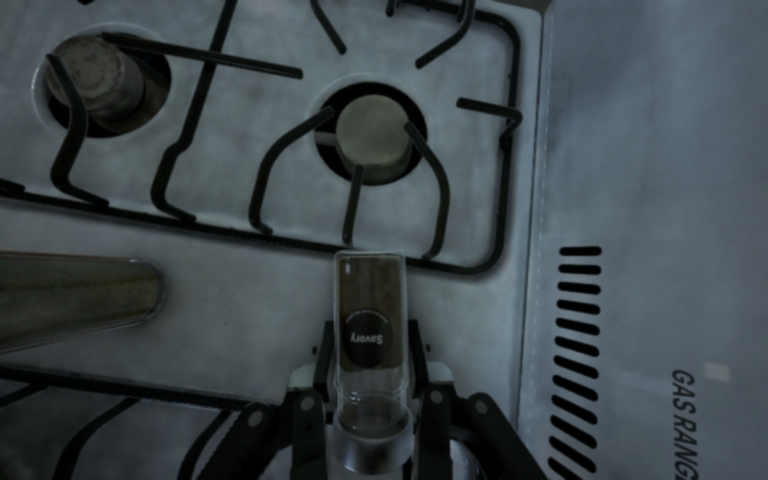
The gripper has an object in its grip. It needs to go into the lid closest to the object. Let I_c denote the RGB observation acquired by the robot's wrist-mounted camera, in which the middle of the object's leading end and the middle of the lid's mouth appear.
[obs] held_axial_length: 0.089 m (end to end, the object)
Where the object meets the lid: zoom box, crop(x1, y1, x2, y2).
crop(220, 220, 480, 480)
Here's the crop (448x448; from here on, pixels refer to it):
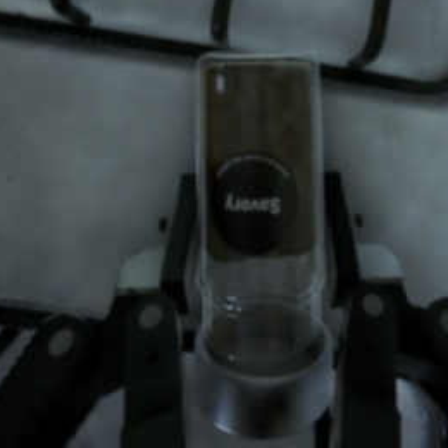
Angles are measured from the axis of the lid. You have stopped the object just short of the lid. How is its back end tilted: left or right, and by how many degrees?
Left, 3°
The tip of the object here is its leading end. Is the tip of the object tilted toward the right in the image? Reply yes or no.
yes
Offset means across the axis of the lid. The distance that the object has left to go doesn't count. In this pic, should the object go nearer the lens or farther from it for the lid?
Nearer
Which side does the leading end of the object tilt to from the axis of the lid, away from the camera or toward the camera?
away
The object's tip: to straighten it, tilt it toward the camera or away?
Toward, by 2°.
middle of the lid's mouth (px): (264,333)
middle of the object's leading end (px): (262,320)
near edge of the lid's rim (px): (263,376)
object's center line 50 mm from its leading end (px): (260,166)
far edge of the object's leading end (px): (264,289)
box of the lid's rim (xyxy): [203, 302, 324, 375]
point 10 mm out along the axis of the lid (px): (265,300)
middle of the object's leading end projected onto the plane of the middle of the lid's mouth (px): (262,330)
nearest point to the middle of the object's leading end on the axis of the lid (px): (264,323)
